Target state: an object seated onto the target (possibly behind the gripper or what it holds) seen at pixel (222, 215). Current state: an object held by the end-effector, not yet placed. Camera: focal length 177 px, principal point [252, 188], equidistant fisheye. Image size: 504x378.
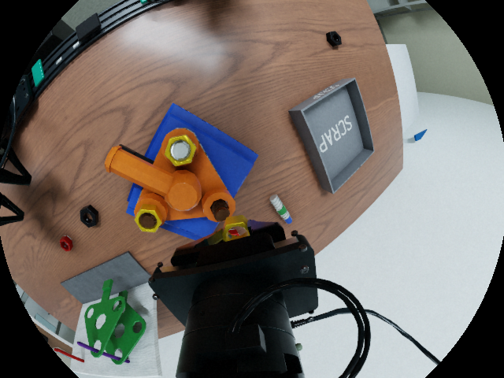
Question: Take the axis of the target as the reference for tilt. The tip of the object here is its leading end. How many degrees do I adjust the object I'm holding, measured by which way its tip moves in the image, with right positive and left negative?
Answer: -14.7°
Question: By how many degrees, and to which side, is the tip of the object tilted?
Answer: 14.7° to the right
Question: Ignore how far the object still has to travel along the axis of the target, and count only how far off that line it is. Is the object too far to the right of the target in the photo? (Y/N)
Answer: Y
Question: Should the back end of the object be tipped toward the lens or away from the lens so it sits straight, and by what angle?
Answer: Away from the lens, 6.9°
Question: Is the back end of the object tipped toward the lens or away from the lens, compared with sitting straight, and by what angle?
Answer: Toward the lens, 6.9°
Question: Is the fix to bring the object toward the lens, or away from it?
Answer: Toward the lens, 6 mm.
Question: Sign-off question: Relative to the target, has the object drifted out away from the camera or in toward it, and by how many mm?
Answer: Out away from the camera, 6 mm
